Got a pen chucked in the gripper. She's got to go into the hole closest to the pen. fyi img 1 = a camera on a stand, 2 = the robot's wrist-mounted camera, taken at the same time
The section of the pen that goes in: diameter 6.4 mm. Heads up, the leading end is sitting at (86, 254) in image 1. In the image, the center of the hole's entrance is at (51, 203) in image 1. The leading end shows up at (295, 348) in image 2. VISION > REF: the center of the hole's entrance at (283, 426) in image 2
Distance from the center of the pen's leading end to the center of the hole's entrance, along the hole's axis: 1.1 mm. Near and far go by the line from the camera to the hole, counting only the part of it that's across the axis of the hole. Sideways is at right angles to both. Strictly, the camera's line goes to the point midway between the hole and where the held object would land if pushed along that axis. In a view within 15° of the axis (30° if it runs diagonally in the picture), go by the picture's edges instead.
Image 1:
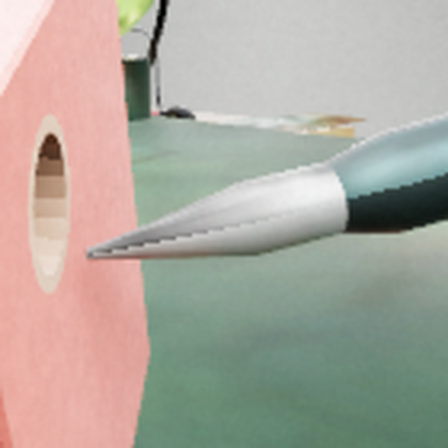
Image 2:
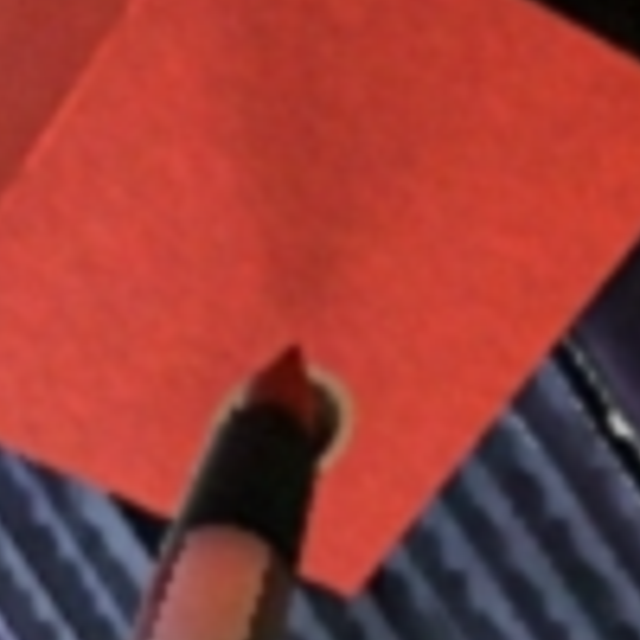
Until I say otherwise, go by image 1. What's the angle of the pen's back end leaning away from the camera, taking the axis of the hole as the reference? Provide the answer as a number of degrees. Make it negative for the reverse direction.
19.7

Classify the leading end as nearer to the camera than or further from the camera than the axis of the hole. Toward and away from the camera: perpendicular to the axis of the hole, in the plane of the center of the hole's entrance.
Further

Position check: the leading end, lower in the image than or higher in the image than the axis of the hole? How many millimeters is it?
Lower, 4.1 mm

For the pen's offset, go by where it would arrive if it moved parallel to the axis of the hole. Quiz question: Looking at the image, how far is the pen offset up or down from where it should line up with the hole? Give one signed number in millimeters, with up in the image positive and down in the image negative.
-4.1 mm

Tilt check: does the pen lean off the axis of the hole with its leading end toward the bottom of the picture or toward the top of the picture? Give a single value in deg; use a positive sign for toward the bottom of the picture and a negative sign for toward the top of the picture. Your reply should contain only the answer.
12.6

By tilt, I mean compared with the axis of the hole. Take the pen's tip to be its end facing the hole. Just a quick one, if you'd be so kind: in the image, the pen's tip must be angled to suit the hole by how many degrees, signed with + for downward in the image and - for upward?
-12.6°

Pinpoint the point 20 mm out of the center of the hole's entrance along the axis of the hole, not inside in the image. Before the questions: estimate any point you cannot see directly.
(314, 204)

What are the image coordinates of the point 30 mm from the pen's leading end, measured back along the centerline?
(404, 179)

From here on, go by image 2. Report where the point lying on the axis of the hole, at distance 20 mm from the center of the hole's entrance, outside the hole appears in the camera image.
(334, 550)

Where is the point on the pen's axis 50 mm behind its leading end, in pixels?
(229, 567)

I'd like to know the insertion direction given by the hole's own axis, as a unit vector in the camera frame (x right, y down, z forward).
[-0.15, -0.61, 0.78]

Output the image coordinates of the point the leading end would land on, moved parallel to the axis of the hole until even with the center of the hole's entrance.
(292, 341)

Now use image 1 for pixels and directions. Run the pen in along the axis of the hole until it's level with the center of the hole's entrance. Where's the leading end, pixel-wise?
(73, 254)

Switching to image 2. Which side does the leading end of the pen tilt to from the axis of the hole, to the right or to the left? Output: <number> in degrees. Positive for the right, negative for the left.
13.1

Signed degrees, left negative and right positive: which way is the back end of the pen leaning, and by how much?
-13.1°
